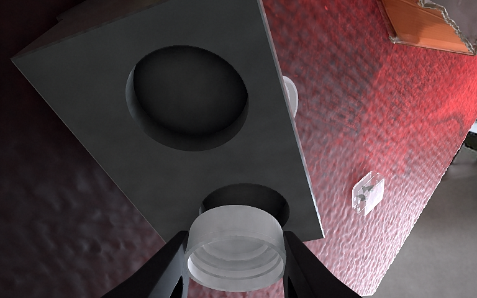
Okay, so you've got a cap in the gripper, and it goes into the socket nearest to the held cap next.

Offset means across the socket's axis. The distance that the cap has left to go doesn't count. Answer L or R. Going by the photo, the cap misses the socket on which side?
L
